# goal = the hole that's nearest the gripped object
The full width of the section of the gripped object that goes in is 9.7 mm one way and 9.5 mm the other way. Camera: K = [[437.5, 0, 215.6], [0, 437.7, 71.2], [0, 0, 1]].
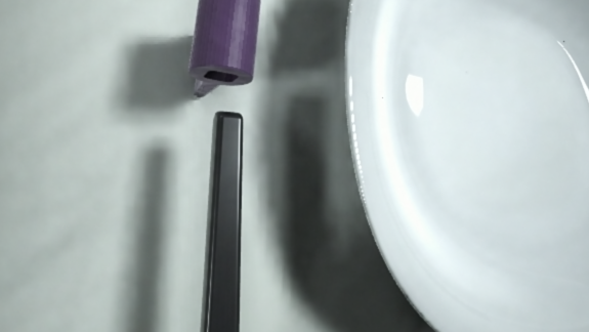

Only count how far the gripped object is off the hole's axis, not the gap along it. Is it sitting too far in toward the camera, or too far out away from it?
Too far out away from it
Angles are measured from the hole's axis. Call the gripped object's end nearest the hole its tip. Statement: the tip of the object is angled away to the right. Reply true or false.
false
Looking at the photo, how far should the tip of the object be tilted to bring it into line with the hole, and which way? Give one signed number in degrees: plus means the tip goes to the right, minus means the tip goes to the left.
4°
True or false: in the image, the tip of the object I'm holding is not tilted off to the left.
False
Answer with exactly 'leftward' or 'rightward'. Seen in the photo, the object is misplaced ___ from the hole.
rightward
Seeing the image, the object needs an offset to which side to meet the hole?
The left
